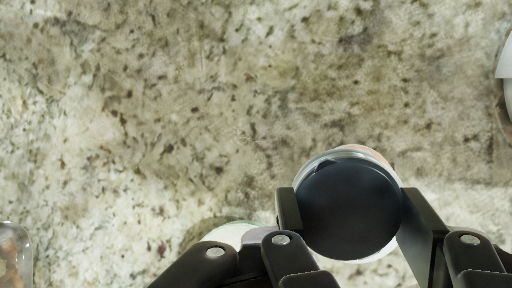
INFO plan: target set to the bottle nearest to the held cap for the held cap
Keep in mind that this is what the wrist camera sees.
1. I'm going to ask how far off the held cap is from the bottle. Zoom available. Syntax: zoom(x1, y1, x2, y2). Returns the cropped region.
zoom(230, 78, 440, 288)
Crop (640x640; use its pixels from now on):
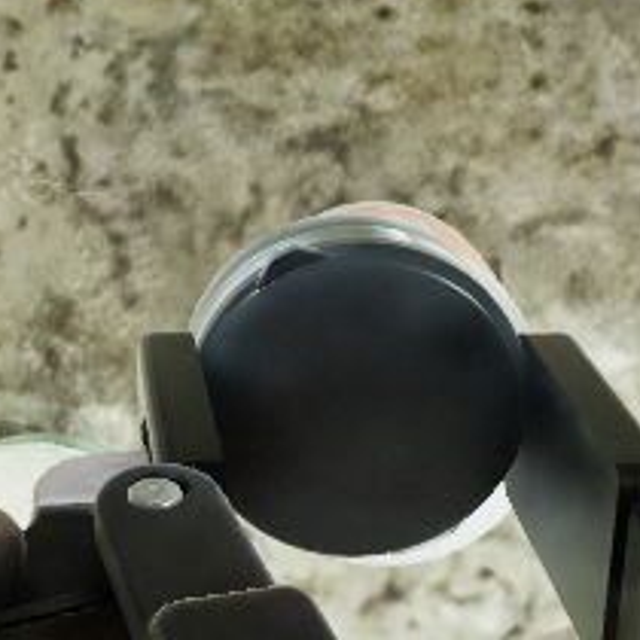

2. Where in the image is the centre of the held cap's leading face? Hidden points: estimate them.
(341, 364)

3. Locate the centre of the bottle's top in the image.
(375, 440)

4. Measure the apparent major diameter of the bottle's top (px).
243 px

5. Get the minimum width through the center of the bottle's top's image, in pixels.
228 px

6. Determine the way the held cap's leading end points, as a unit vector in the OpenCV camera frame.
[0.03, -0.27, 0.96]

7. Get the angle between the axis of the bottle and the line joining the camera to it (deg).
14 degrees

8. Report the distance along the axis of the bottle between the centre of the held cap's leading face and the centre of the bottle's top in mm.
Unclear from nearly end-on: roughly 2 to 22 mm. A side view would settle it.

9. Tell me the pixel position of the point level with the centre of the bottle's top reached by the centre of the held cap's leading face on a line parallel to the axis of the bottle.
(343, 349)

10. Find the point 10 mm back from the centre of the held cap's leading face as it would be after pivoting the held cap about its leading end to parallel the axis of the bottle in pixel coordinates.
(339, 379)

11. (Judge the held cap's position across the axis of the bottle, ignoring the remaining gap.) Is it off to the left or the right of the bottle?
left

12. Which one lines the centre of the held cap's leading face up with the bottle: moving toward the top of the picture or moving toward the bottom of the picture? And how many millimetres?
down, 12.2 mm

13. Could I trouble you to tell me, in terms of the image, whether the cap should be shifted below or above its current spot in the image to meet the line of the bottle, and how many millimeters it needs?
Below, 12.2 mm

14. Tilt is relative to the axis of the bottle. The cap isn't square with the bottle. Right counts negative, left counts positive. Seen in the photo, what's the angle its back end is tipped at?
-10°

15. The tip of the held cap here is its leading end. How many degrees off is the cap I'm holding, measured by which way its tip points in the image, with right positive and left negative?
-10°

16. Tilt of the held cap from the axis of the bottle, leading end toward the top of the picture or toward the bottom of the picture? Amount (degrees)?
up, 12 degrees

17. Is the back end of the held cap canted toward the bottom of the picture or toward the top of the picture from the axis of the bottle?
down

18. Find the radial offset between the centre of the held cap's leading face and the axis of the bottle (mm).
12.9 mm

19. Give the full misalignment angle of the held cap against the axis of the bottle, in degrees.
16 degrees
